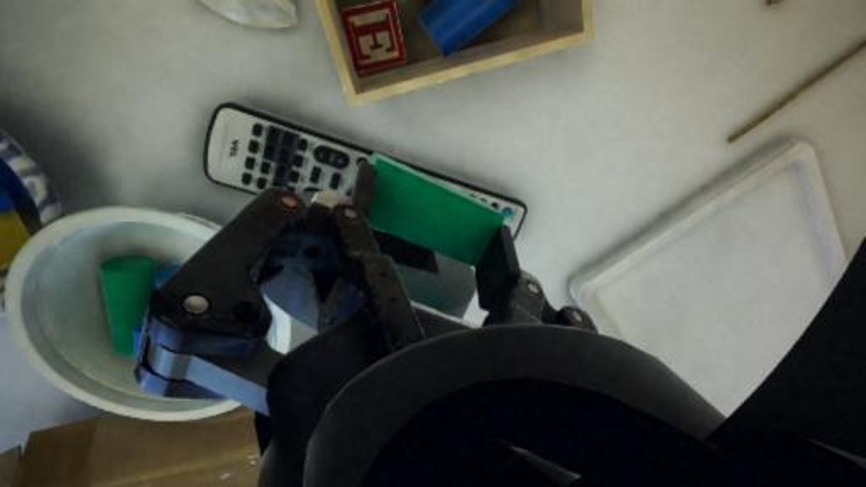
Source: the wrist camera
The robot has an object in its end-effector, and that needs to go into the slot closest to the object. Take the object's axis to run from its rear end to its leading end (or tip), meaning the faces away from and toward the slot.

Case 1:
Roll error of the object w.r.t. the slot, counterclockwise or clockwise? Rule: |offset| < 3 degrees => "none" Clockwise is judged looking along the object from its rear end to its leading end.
none
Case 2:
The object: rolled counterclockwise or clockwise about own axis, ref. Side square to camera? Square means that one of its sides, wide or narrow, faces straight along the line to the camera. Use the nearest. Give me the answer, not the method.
counterclockwise
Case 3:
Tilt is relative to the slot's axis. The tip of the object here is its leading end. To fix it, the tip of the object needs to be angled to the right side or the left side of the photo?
It needs to be angled to the right side.
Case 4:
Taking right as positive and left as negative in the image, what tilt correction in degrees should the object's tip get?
4°
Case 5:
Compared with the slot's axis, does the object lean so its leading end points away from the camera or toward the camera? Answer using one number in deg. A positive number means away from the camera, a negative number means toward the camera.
-10
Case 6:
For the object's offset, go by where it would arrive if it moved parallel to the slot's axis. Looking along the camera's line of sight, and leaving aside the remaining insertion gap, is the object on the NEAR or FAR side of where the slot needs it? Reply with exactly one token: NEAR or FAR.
NEAR
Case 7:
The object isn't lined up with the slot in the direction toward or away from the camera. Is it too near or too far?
Too near
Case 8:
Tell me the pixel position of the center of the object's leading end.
[413, 237]
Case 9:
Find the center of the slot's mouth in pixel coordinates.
[374, 242]
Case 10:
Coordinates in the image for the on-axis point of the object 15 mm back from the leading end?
[427, 207]
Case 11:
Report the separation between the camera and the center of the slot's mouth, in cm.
21.5 cm
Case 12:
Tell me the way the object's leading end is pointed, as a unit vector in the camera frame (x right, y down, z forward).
[-0.43, 0.88, 0.21]
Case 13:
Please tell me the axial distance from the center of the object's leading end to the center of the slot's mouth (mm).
13
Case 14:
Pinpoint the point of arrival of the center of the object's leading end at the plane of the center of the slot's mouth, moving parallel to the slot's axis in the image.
[403, 261]
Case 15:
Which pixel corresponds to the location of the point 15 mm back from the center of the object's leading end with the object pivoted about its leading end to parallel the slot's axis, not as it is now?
[425, 207]
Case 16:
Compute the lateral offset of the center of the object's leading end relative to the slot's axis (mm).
18
